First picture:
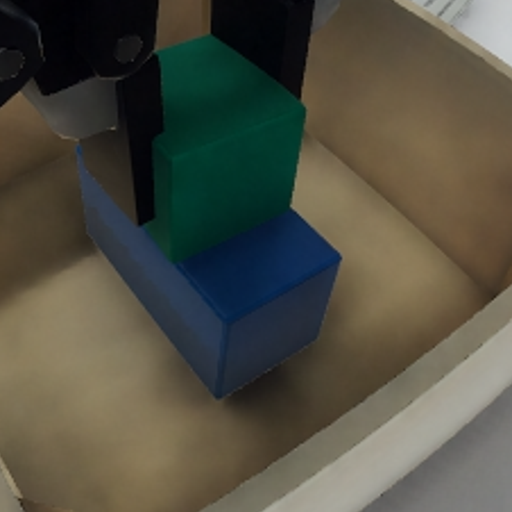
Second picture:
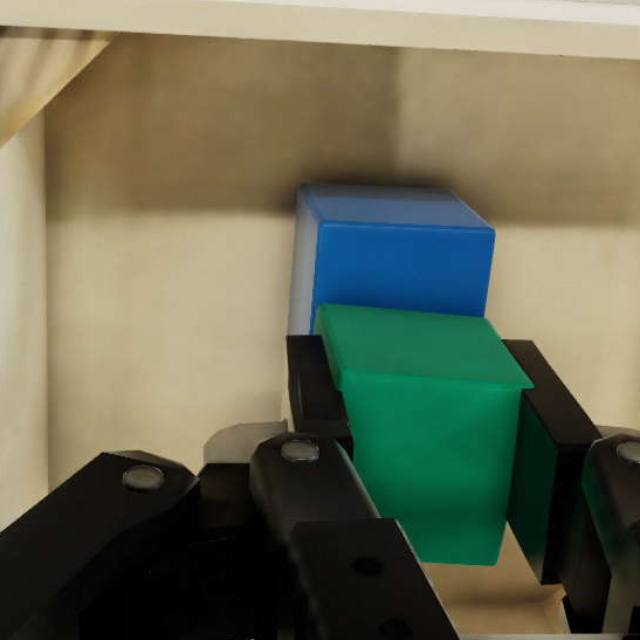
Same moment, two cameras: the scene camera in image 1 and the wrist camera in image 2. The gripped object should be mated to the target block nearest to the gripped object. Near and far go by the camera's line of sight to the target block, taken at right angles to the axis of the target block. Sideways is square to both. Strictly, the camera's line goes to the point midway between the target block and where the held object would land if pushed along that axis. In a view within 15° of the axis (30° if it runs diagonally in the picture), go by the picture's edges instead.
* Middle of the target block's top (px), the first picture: [199, 195]
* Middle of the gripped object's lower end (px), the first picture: [195, 190]
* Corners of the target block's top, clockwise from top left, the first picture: [72, 144], [178, 98], [345, 255], [226, 326]
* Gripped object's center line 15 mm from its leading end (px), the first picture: [196, 137]
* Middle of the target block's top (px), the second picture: [390, 396]
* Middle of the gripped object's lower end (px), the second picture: [390, 392]
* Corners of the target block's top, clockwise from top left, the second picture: [317, 221], [499, 228], [454, 550], [292, 547]
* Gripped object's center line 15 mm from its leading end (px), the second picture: [406, 433]
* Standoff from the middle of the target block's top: 0.7 mm
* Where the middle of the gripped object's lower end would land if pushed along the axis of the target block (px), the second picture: [389, 391]
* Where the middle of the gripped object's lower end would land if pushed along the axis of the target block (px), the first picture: [195, 192]
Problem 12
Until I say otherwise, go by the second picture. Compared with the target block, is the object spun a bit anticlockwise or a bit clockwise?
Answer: clockwise
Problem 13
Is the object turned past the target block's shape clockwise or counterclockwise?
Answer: clockwise
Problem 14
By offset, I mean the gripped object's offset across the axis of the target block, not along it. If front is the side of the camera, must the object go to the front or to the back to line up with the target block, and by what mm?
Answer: To the back, 1.0 mm.
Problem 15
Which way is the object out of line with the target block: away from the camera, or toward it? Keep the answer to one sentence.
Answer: It is out of line toward the camera.
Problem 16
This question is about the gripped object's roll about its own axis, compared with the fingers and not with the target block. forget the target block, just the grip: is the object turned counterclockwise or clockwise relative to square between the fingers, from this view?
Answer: clockwise
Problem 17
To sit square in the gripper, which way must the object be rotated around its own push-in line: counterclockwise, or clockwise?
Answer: It must be rotated counterclockwise, by 5 degrees.
